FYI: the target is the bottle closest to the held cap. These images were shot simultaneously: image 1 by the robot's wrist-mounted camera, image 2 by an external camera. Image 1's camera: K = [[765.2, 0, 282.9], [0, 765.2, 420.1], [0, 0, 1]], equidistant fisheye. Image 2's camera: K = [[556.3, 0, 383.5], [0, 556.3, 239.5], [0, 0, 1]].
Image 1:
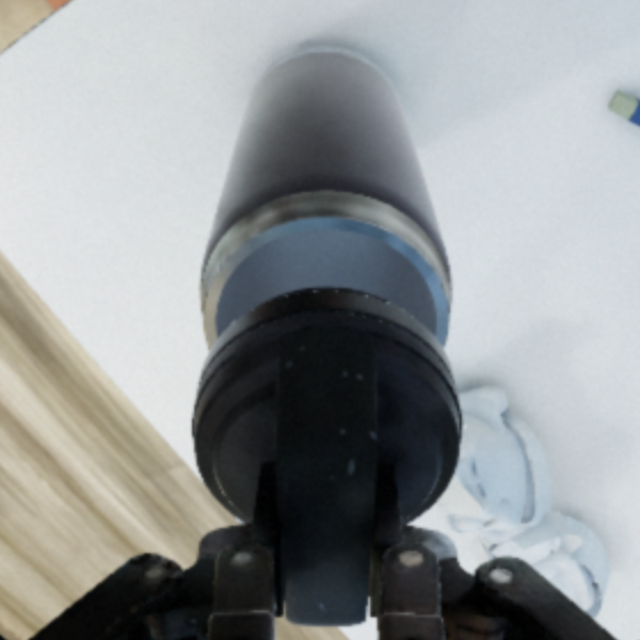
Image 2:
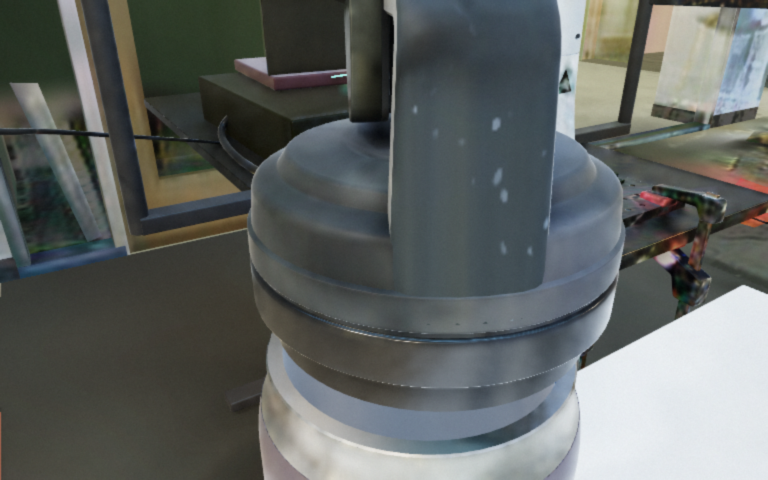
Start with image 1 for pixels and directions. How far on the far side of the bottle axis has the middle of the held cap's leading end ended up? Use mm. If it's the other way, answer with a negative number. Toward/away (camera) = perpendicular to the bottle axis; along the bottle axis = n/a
10
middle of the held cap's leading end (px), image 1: [327, 384]
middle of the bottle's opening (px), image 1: [326, 328]
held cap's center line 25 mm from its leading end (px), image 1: [327, 439]
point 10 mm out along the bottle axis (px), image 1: [326, 346]
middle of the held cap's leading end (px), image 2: [428, 306]
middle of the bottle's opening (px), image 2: [419, 339]
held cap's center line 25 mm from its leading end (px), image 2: [431, 205]
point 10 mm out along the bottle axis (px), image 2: [420, 306]
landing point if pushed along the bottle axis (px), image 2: [425, 363]
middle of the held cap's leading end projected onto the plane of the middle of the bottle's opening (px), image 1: [327, 353]
